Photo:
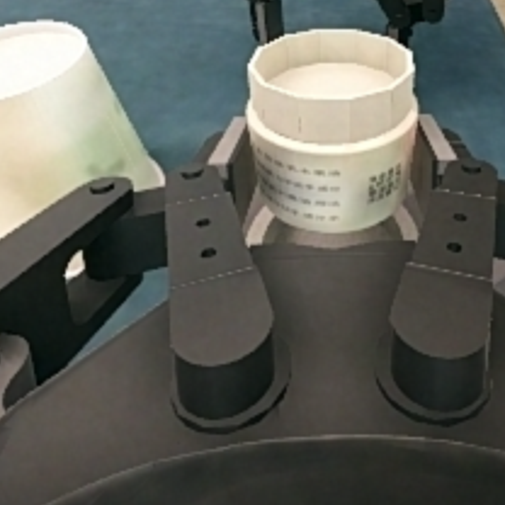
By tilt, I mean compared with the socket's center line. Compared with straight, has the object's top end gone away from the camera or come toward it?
Away
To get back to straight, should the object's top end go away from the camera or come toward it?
Toward
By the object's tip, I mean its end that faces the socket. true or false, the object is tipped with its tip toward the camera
true
